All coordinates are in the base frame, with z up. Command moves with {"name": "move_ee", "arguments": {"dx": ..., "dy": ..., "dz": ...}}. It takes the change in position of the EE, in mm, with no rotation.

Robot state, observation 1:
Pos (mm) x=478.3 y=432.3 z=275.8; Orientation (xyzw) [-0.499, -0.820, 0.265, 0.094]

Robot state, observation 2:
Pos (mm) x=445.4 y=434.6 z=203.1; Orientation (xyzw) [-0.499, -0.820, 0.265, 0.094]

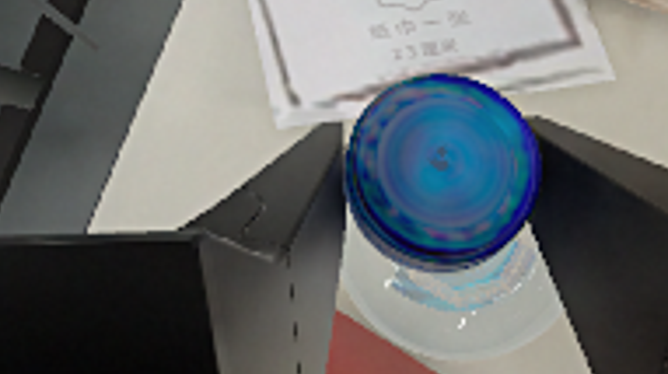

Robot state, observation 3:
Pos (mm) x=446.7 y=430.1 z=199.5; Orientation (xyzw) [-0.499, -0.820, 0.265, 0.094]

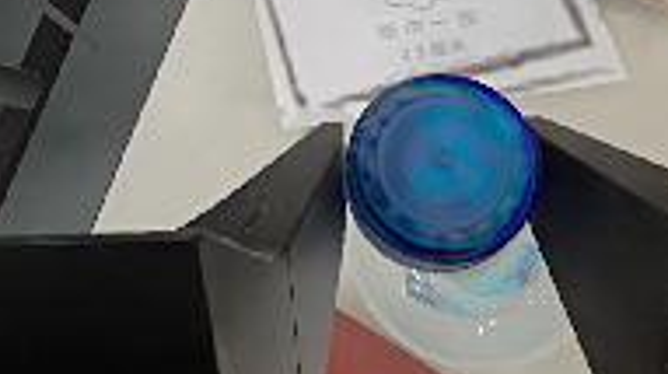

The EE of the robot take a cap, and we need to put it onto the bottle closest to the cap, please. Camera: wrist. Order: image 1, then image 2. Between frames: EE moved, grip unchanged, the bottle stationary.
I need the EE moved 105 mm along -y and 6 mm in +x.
{"name": "move_ee", "arguments": {"dx": 6.0, "dy": -105.0, "dz": 0.0}}
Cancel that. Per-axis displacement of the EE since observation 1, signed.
x=-31.6 y=-2.2 z=-76.3
